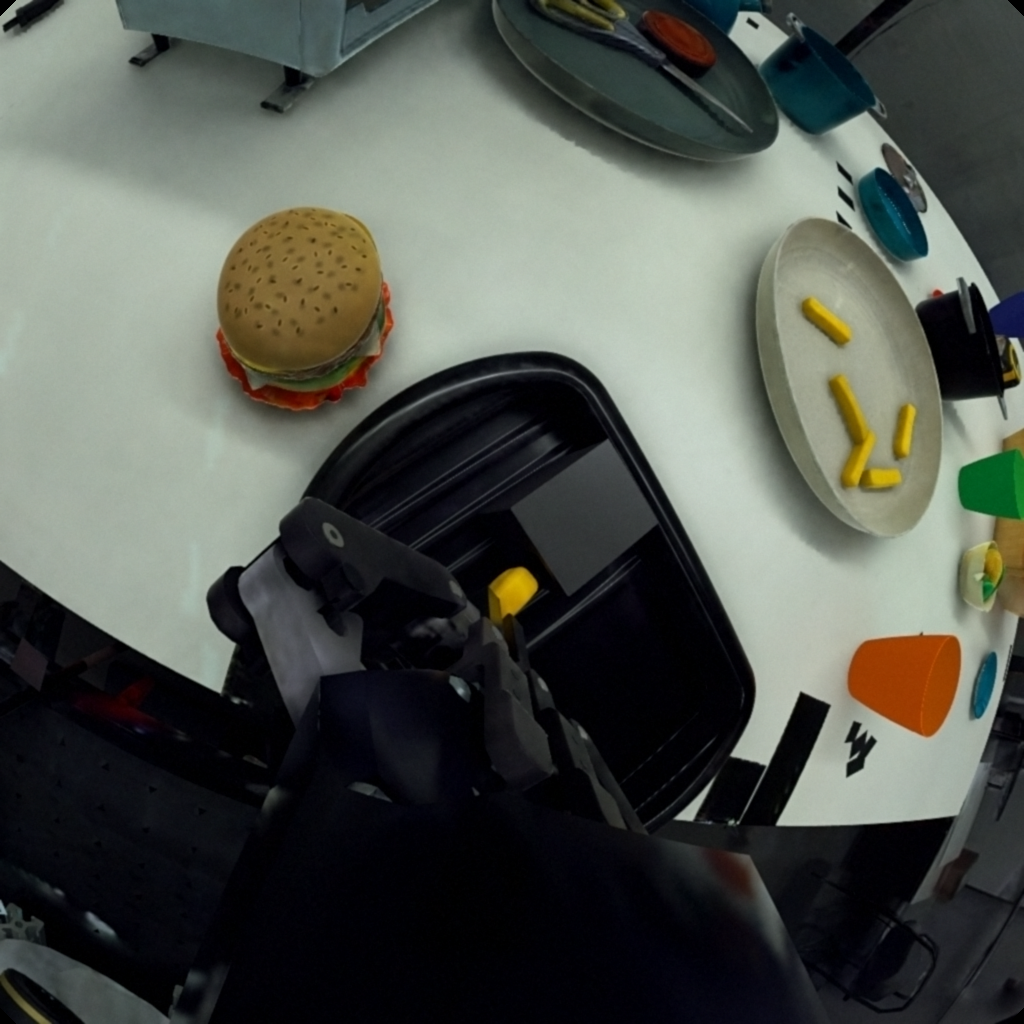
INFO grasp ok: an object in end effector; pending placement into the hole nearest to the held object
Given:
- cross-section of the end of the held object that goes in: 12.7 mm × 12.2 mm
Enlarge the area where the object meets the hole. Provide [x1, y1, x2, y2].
[480, 510, 590, 620]
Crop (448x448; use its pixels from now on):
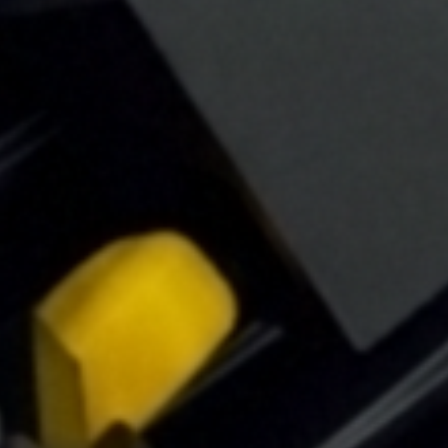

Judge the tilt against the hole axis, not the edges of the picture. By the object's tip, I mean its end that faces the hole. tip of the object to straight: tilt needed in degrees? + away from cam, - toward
-11°

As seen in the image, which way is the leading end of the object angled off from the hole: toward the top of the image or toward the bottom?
top

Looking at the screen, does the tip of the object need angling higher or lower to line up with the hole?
Lower

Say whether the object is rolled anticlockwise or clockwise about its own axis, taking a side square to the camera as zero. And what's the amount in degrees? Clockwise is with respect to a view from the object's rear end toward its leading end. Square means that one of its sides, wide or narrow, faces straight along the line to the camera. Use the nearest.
clockwise, 18 deg

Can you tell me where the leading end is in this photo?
[192, 265]

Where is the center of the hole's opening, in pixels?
[239, 232]

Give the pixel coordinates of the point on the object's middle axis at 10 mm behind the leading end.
[122, 338]

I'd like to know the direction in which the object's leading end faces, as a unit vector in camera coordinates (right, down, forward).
[0.65, -0.61, 0.45]

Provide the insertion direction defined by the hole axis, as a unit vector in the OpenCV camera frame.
[0.79, -0.56, 0.27]

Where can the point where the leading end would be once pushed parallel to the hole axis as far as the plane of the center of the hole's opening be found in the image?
[237, 231]

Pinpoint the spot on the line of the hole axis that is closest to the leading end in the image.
[194, 266]

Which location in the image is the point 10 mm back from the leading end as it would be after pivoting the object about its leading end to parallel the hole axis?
[107, 329]
